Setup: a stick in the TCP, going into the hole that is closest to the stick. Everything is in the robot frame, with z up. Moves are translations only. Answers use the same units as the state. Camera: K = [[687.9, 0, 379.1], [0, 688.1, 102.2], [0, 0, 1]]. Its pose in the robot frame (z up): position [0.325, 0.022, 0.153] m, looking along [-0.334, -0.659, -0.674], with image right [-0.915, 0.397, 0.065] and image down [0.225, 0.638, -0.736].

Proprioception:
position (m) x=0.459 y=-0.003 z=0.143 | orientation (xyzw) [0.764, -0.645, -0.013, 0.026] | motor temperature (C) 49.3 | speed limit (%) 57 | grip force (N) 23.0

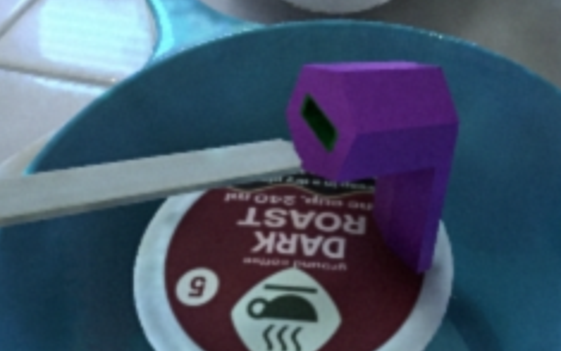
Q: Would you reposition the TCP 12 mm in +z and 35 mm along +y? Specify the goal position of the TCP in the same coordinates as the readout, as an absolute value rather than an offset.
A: x=0.459 y=0.032 z=0.155
